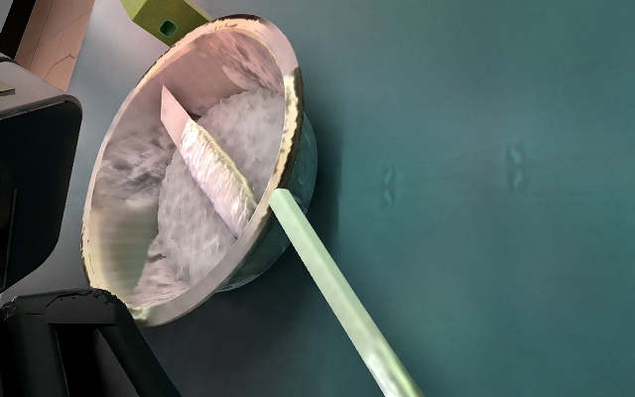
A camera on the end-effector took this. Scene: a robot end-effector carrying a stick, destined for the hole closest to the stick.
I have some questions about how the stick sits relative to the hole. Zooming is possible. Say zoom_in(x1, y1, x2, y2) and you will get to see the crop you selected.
zoom_in(50, 0, 440, 390)
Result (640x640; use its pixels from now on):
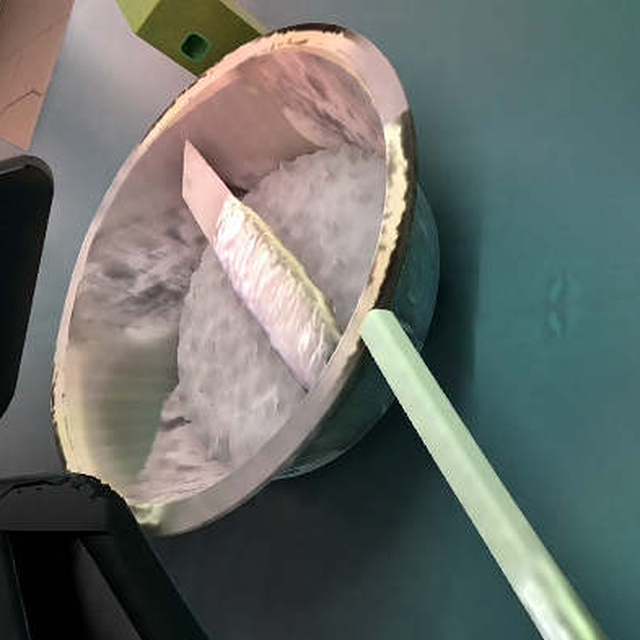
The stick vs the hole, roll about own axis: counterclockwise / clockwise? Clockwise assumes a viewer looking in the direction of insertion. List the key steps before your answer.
Across its leading end, its midline runs from (367, 333) to (381, 307)
Matched to the hole, that would run from (363, 332) to (385, 308)
So it's rolled about 16° counterclockwise
So: Counterclockwise
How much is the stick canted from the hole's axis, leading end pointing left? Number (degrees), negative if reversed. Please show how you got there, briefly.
Leading end at (374, 320)
50 mm back along its center line: (518, 535)
If it were straight, that would be at (516, 536)
The difference has a component of 1.2 px right
At about 6.48 px/mm, that's 1.2 / 6.48 = 0.2 mm
Its rear end leans asin(0.2 / 50) = 0° that way
So: 0
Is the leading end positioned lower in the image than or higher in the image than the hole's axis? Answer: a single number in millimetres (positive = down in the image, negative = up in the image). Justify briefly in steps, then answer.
Leading end at (374, 320), hole at (194, 46)
Gap along the axis ≈ 143.3 mm
Pushed straight in, it lands at (182, 30)
Its miss has a component of 18.4 px up in the image
Scale that way ≈ 3.21 px/mm
Offset = 18.4 / 3.21 = 5.7 mm
So: -5.7
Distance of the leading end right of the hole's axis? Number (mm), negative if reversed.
-2.2
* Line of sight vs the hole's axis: 25°
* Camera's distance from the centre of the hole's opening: 25.5 cm
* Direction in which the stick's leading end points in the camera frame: [-0.48, -0.64, 0.61]
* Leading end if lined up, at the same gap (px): (386, 336)
